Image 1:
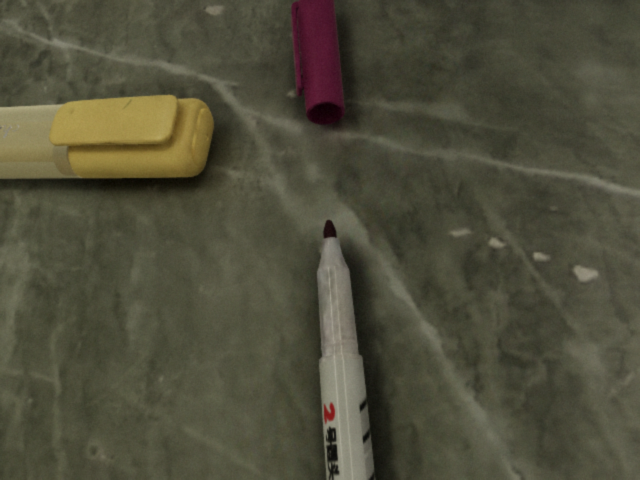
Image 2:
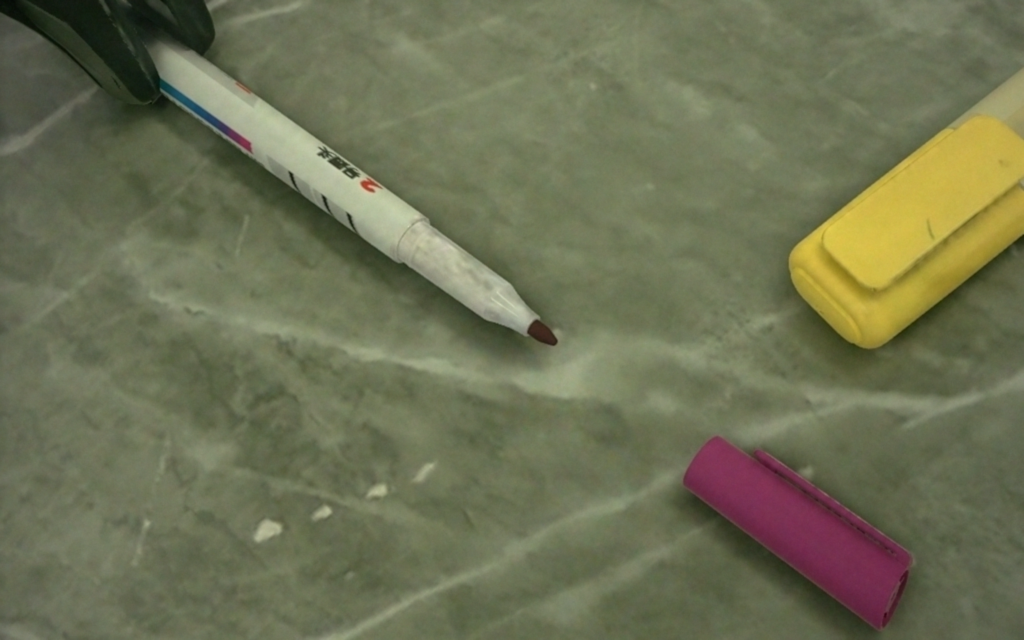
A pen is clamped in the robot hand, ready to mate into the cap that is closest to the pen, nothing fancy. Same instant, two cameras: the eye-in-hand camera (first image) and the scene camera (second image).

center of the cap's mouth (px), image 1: (325, 113)
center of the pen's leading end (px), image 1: (328, 220)
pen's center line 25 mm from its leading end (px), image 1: (336, 315)
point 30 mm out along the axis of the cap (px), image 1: (334, 209)
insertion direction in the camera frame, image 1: [-0.07, -0.91, 0.40]
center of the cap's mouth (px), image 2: (701, 460)
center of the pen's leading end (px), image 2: (556, 343)
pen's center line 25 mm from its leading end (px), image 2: (452, 269)
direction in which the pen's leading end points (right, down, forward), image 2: [0.76, 0.54, -0.37]
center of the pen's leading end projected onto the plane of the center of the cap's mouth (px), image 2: (706, 450)
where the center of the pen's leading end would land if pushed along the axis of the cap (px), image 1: (318, 110)
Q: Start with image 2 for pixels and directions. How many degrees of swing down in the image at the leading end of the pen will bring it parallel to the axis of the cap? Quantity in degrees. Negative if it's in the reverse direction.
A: 0
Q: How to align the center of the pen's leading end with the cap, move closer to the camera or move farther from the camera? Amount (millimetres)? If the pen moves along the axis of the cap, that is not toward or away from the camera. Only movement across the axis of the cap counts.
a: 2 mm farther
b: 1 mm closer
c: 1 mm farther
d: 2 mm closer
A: a
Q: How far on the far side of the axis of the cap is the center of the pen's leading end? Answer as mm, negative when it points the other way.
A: -2
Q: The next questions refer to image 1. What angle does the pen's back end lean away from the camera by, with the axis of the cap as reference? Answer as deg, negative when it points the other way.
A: 0
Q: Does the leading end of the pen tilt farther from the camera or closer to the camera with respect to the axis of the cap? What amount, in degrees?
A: 0°
